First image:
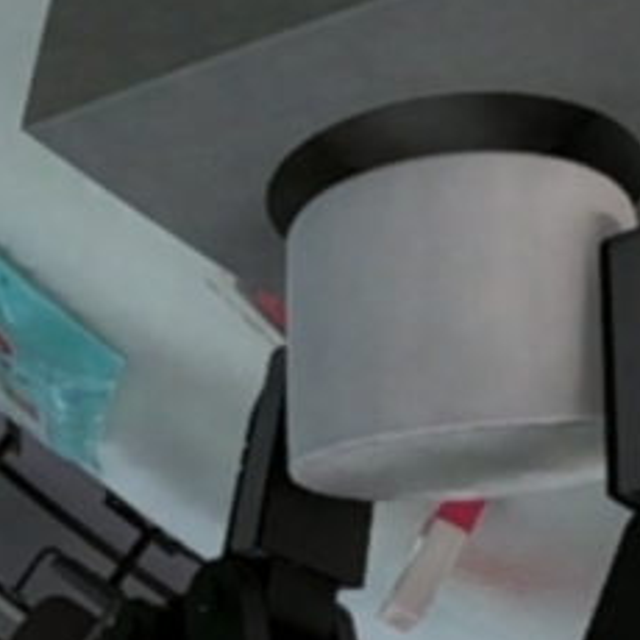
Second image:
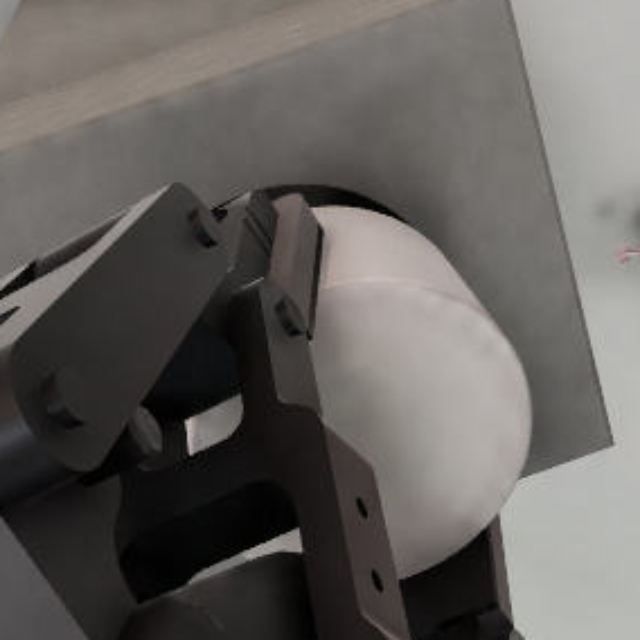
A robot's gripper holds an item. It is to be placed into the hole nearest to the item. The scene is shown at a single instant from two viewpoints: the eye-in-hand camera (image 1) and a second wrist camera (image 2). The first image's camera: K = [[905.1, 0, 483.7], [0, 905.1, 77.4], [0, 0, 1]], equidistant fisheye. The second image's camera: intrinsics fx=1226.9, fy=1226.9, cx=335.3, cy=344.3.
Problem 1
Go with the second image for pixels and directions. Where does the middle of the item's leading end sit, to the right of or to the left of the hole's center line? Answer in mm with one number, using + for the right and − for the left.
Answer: 4
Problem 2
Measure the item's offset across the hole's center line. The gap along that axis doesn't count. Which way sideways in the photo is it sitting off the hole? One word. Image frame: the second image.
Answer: right
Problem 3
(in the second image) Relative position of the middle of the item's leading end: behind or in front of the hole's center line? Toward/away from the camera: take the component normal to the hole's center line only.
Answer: Behind
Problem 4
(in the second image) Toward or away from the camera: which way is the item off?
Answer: Away from the camera
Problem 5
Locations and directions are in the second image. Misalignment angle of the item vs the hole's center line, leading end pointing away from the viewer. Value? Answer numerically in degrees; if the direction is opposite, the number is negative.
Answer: -1
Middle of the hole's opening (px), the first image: [459, 204]
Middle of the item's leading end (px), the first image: [461, 237]
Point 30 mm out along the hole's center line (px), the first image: [479, 392]
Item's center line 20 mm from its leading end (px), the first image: [473, 358]
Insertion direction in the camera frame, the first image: [-0.11, -0.80, 0.59]
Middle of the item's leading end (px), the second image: [325, 347]
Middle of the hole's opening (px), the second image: [296, 340]
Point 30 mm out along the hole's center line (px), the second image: [322, 412]
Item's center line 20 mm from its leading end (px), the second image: [345, 395]
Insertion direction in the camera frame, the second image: [-0.16, -0.39, 0.91]
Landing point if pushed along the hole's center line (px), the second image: [322, 340]
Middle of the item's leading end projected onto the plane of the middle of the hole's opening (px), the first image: [459, 218]
